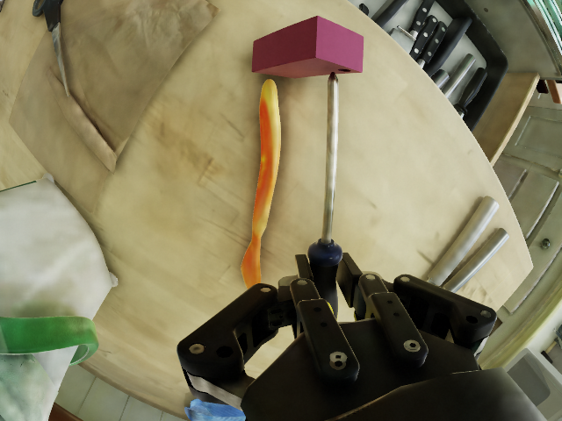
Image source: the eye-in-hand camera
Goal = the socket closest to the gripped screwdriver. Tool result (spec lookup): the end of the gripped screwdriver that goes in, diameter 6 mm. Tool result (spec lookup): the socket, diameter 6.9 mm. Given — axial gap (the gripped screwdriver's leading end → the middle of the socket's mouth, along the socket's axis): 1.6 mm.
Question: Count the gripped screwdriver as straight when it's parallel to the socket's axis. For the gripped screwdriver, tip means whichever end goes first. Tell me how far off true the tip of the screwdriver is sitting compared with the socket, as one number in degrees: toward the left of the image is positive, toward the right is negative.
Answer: 3.4°
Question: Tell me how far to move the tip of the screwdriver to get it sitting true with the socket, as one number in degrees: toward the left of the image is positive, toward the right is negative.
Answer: -3.4°
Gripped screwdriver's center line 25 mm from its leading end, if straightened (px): (330, 117)
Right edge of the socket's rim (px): (350, 71)
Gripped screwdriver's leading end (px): (333, 72)
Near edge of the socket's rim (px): (344, 69)
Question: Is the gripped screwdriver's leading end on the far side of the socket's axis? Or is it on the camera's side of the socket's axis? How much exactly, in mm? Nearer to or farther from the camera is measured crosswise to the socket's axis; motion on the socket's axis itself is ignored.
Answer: Unclear from this view: probably between 7.0 mm to the camera's side and 5.0 mm to the far side. I'd look again from closer, or from another side.
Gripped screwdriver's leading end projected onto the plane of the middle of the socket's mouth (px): (333, 69)
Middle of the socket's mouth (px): (344, 70)
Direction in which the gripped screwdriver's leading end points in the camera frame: [-0.01, -0.94, -0.35]
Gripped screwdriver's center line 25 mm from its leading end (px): (332, 117)
